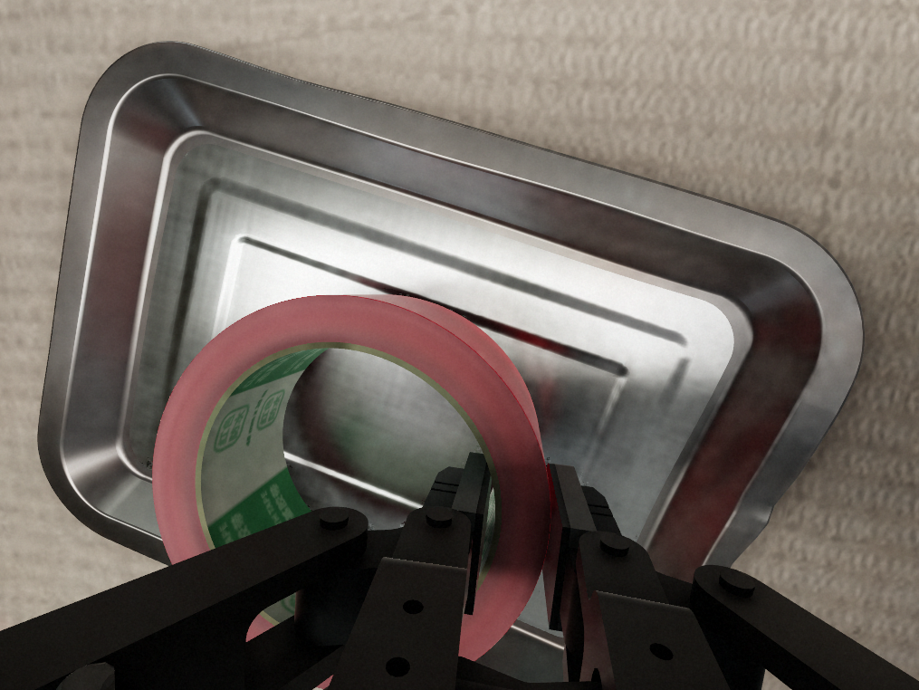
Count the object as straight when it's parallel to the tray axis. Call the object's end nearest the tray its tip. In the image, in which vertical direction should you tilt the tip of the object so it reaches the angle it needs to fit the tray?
Up

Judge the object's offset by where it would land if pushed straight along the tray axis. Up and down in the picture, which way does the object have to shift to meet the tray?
Up

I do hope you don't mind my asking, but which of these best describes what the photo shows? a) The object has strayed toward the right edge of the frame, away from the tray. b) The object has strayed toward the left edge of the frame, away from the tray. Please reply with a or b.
a

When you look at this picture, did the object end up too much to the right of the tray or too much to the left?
right

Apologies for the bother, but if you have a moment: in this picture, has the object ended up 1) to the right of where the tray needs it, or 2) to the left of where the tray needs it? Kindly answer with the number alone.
1

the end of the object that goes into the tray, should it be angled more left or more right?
right

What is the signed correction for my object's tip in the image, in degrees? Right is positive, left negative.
2°

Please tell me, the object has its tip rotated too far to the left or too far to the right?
Too far to the left.
